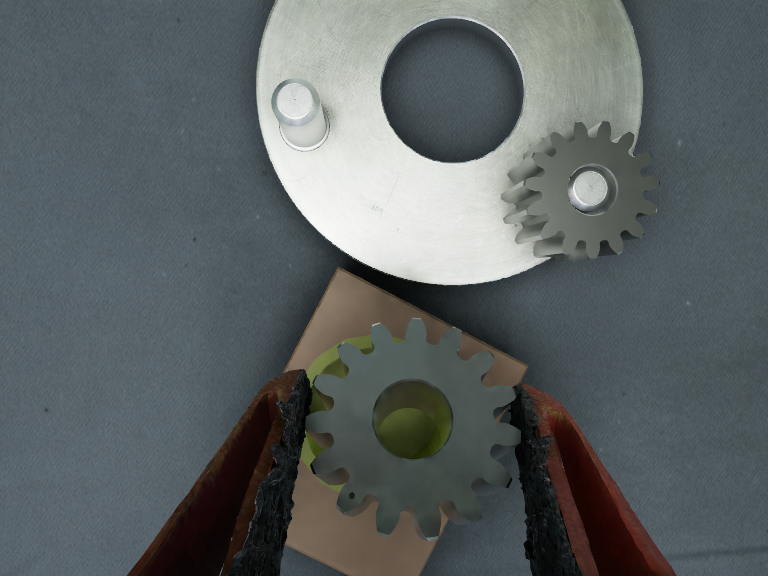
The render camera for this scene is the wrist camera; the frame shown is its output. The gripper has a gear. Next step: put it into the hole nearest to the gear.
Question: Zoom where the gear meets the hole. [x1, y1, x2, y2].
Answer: [180, 216, 540, 576]
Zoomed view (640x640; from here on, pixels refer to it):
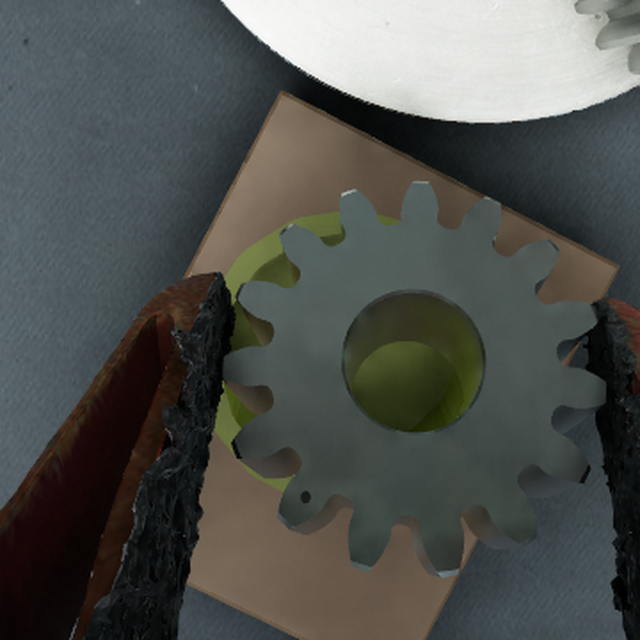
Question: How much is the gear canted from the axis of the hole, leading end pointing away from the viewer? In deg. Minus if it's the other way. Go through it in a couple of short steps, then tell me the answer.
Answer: Leading end at [406, 397]
20 mm back along its center line: [412, 368]
If it were straight, that would be at [424, 456]
The difference has a component of 81.2 px toward the viewer
At about 8.79 px/mm, that's 81.2 / 8.79 = 9.2 mm
Its back end leans asin(9.2 / 20) = 27° that way, so its leading end points away from the viewer
Answer: 27
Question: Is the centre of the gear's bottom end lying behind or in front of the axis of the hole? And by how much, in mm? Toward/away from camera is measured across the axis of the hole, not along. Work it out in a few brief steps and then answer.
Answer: Leading end at [406, 397], hole at [347, 358]
Gap along the axis ≈ 40.9 mm
Pushed straight in, it lands at [384, 323]
Its miss has a component of 27.0 px toward the viewer
Scale that way ≈ 5.5 px/mm
Offset = 27.0 / 5.5 = 4.9 mm
Answer: In front, 4.9 mm
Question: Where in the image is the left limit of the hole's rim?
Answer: [222, 384]
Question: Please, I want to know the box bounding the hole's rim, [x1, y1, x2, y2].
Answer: [221, 234, 472, 483]
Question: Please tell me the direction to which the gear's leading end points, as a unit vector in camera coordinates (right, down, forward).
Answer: [0.02, 0.44, 0.90]
